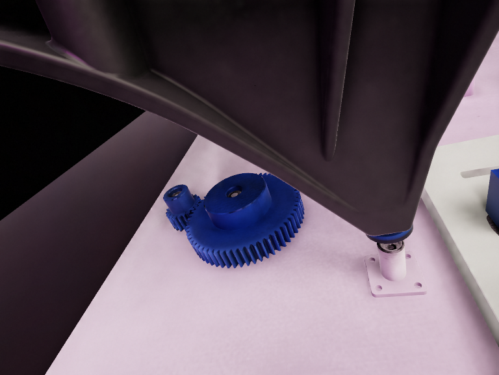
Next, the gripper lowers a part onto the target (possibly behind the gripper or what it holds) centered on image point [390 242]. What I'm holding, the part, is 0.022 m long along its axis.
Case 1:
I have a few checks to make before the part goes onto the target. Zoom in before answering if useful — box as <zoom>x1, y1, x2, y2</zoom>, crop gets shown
<zoom>340, 190, 440, 290</zoom>
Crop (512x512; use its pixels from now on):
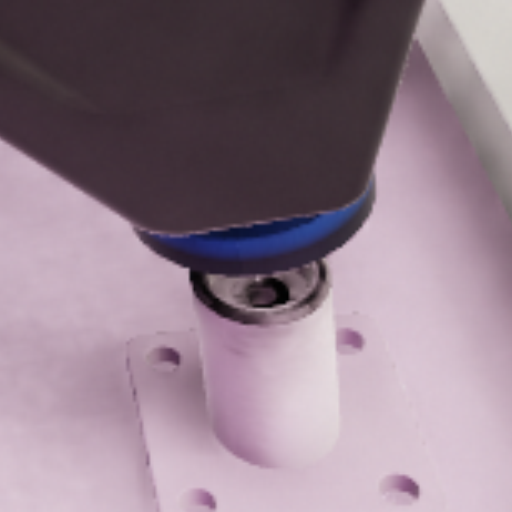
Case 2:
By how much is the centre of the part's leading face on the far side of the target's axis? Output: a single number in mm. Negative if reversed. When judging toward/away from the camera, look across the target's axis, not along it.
0
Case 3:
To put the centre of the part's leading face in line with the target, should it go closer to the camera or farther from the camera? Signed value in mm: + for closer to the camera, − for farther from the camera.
0
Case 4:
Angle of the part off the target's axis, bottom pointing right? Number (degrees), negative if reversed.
5.1
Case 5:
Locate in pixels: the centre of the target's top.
(258, 270)
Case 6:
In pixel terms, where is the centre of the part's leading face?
(246, 195)
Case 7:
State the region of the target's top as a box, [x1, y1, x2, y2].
[188, 222, 332, 320]
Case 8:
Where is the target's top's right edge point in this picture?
(333, 269)
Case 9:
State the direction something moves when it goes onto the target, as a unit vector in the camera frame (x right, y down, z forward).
[0.32, 0.79, 0.52]
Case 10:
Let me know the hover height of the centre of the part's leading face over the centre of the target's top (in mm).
7
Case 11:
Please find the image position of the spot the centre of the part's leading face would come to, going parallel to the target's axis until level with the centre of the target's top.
(255, 274)
